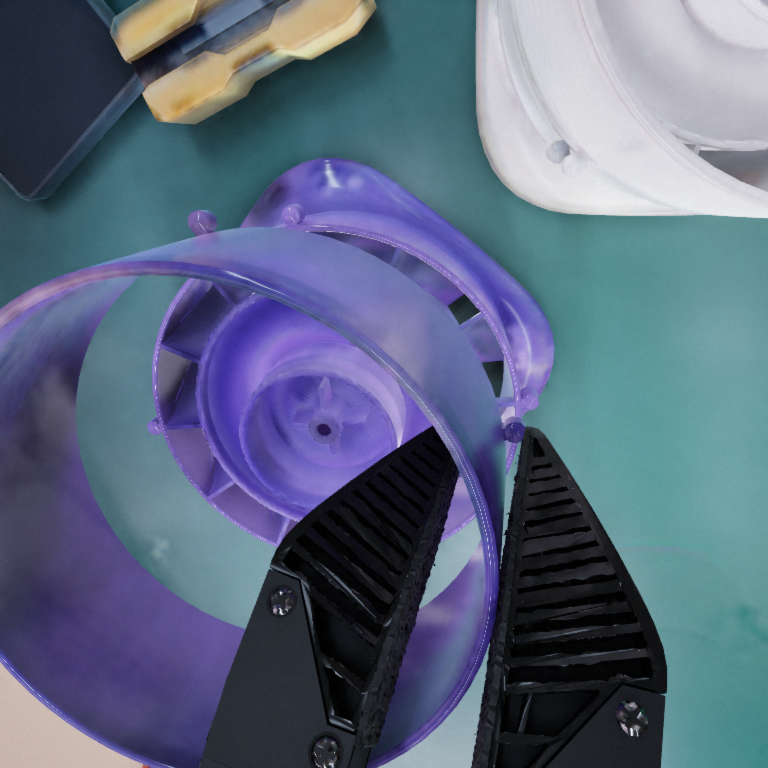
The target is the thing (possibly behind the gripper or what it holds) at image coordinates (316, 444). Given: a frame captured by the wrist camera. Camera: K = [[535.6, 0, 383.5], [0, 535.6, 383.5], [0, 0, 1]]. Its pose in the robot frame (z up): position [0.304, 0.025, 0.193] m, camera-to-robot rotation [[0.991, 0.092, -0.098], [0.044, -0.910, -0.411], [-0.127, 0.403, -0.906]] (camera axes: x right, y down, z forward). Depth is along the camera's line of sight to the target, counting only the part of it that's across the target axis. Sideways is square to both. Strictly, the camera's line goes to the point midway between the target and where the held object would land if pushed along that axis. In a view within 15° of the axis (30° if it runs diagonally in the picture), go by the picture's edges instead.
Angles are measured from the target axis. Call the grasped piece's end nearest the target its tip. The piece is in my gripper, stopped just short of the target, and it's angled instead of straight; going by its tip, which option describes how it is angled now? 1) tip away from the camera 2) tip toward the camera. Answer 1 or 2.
1

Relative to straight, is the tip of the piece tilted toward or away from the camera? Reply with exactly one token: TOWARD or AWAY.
AWAY

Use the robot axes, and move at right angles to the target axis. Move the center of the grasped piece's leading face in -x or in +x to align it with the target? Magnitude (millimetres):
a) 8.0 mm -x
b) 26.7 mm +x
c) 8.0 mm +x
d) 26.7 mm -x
c

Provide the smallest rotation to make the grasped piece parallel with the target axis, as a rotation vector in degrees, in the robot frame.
[7, 1, 0]

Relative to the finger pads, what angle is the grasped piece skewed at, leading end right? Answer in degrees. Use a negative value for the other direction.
-9

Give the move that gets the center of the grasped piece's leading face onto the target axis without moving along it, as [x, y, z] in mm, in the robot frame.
[8.0, -2.5, 0.0]

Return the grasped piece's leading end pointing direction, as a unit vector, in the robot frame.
[0.02, -0.12, -0.99]

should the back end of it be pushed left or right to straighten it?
right

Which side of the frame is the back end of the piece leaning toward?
Left
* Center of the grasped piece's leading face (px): (276, 460)
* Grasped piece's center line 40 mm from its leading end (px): (214, 541)
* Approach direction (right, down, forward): [0.13, -0.40, 0.91]
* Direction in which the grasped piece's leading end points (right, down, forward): [0.14, -0.29, 0.95]
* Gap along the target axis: 14.7 mm
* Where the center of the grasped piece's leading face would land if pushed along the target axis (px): (291, 435)
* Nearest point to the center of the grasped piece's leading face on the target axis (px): (304, 471)
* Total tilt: 7°
